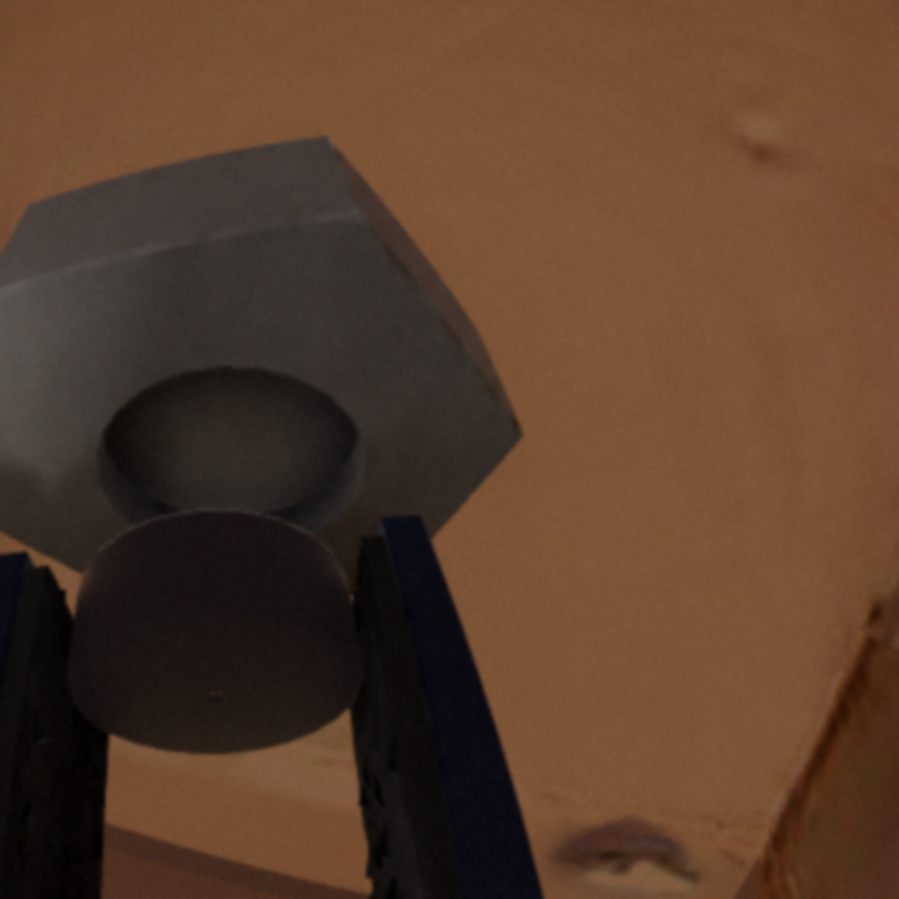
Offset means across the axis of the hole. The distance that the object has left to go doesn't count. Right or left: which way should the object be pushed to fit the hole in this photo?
It should be pushed to the right.

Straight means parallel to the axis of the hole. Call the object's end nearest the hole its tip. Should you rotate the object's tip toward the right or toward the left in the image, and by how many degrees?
Toward the right, 2°

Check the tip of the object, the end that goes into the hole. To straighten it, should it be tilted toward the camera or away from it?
Toward the camera

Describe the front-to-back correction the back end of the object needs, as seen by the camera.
Leaning away from the camera
